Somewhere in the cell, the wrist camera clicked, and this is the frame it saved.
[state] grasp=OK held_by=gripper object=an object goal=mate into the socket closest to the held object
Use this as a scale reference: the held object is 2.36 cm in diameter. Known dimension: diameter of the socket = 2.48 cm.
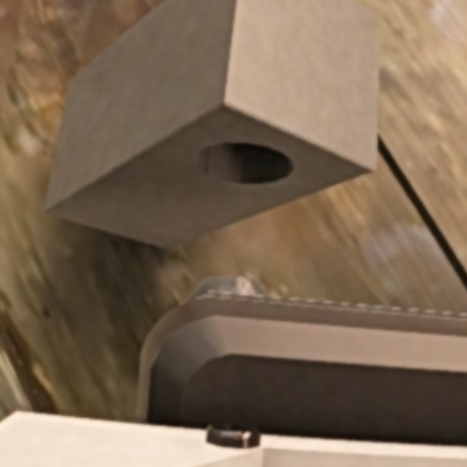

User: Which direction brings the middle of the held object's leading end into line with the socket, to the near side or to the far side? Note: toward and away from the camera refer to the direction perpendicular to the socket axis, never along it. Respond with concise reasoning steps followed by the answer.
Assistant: Leading end at (234, 281), socket at (243, 164)
Gap along the axis ≈ 28.6 mm
Pushed straight in, it lands at (243, 174)
Its miss has a component of 10.2 px to the far side
Scale that way ≈ 1.59 px/mm
Offset = 10.2 / 1.59 = 6.4 mm
Answer: near side
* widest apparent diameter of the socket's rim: 99 px
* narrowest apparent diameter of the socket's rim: 41 px
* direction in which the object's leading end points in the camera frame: [0.08, -0.96, 0.26]
